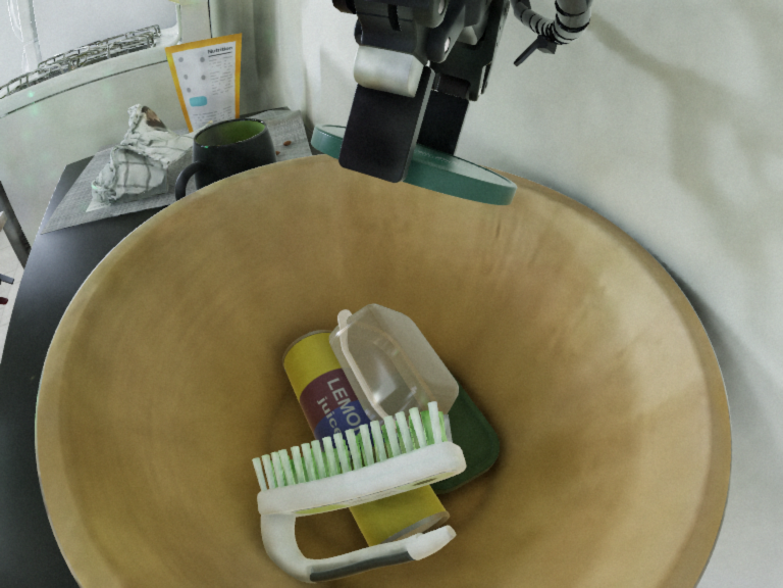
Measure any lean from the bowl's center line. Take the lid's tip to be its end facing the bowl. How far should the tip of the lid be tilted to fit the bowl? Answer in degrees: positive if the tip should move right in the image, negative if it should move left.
+11°
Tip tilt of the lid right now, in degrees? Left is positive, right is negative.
+11°
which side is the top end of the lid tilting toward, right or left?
right
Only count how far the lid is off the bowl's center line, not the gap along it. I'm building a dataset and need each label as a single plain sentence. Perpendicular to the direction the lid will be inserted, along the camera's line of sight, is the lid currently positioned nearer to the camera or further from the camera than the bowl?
It is positioned further from the camera.
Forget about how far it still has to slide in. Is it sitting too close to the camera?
No
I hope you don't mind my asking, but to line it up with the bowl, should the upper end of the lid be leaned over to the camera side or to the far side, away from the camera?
Camera side
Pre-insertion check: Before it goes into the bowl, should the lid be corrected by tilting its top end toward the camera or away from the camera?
Its top end should be tilted 18° toward the camera.
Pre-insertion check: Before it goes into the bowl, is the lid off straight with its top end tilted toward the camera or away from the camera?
Its top end is tilted 18° away from the camera.
